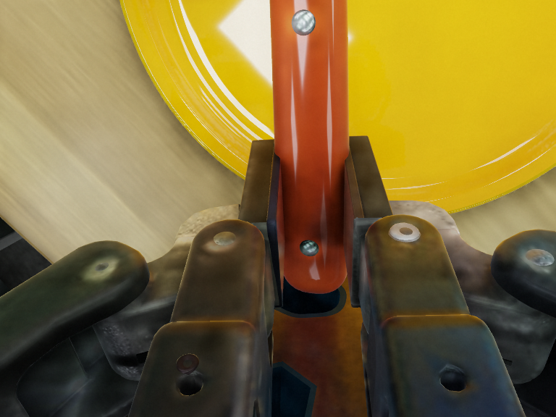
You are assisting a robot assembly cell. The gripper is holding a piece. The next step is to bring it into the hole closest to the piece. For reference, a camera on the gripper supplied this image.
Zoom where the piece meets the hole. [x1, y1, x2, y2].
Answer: [170, 77, 510, 417]
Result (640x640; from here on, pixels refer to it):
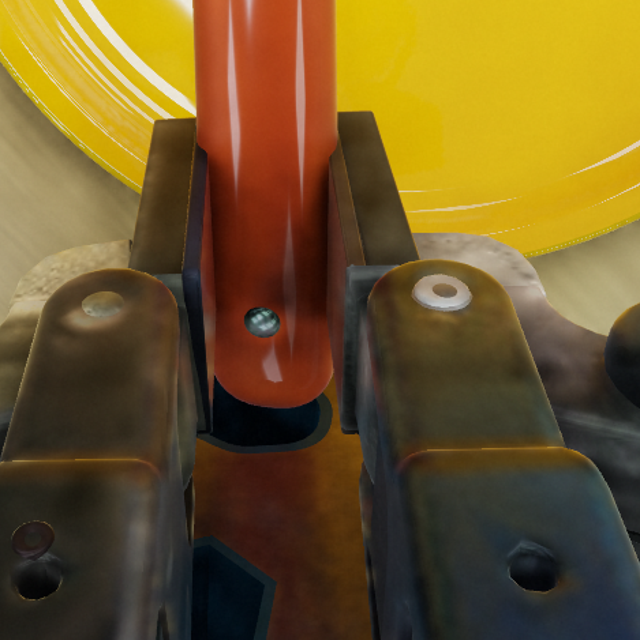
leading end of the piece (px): (273, 397)
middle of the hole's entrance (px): (249, 406)
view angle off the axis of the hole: 51°
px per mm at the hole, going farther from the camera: 4.5
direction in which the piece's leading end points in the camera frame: [0.06, 0.88, 0.47]
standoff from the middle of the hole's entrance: 1.7 mm
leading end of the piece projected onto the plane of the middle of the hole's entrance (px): (273, 407)

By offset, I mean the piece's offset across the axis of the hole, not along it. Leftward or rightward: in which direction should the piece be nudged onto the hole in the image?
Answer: Leftward

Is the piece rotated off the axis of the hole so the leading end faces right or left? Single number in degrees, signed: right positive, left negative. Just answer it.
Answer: 4
